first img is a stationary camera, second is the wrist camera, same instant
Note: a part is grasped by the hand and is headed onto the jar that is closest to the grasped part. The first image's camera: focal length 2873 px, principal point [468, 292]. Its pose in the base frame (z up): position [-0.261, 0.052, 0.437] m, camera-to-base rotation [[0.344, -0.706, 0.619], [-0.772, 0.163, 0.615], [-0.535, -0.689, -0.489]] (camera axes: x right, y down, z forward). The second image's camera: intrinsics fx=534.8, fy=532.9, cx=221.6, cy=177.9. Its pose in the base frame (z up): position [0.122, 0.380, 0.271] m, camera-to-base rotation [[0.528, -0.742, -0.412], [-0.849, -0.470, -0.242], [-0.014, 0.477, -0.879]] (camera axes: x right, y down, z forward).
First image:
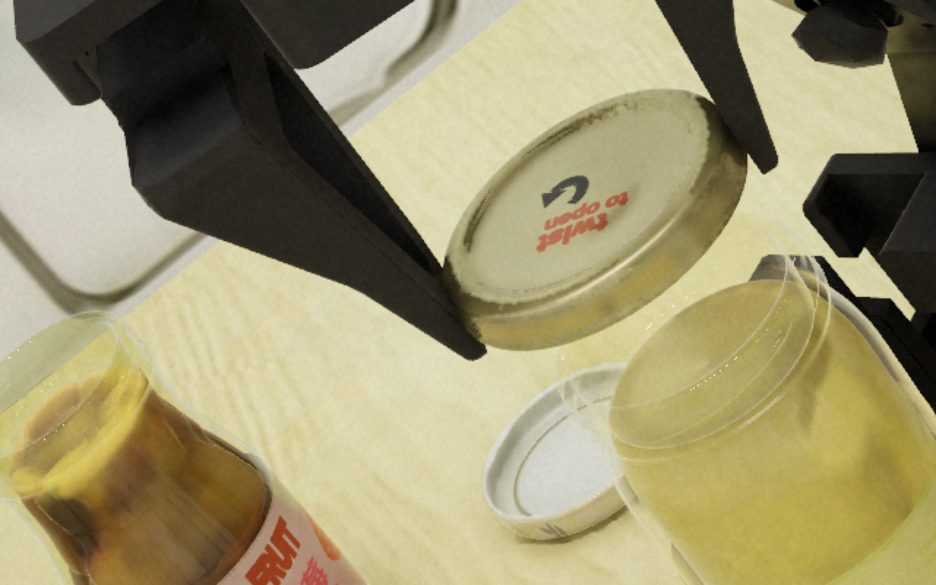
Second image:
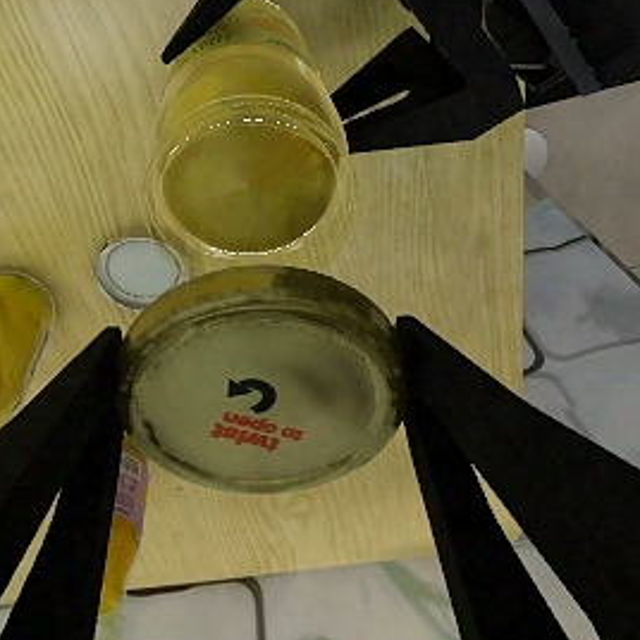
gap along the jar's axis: 32 mm
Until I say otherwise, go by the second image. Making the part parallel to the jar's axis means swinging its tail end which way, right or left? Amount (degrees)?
0 deg
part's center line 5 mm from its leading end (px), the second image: [260, 396]
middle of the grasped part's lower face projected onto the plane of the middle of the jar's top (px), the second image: [253, 274]
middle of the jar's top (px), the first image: [672, 310]
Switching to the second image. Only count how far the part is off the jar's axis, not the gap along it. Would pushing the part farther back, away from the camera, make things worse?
Yes
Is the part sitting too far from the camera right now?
Yes
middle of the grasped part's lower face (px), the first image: [603, 232]
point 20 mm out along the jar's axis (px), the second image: [253, 268]
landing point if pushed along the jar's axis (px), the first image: [696, 359]
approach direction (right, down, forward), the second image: [0.01, -0.48, 0.88]
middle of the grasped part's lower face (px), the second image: [259, 375]
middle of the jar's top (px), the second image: [250, 215]
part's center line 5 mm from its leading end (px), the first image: [587, 210]
